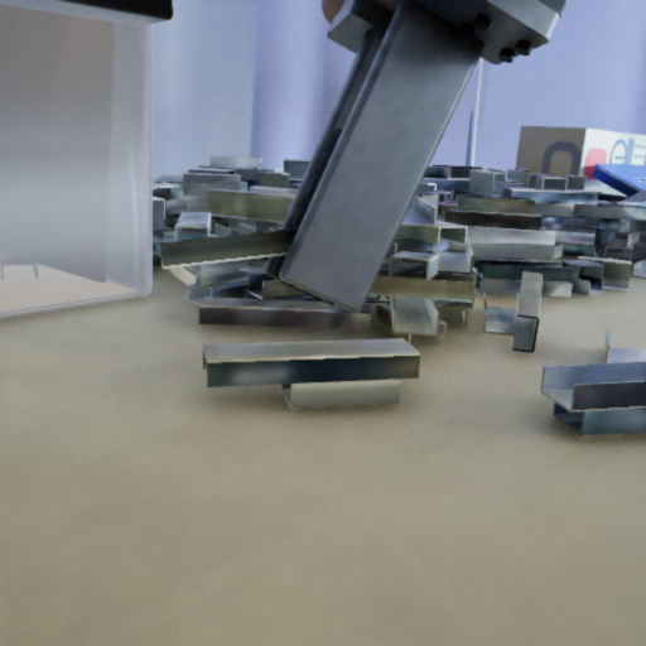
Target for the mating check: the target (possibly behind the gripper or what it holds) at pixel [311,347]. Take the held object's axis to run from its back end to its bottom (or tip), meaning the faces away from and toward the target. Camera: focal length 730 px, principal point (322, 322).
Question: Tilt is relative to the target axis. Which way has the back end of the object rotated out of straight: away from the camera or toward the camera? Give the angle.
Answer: Away from the camera, 6°

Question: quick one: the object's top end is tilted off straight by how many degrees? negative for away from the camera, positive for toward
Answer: -6°

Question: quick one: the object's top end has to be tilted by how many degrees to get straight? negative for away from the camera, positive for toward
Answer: +6°

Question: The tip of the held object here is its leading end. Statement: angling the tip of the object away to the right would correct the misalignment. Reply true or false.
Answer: false

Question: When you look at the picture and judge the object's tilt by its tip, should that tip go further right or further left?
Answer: The tip should go further left.

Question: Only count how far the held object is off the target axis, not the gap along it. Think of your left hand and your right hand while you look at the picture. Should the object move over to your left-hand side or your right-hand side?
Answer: It should move over to the right-hand side.

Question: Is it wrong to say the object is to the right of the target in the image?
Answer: Yes

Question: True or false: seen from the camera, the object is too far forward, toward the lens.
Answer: False

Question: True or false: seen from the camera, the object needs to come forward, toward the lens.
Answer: True

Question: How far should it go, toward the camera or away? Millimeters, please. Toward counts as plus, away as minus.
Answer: +27.9 mm
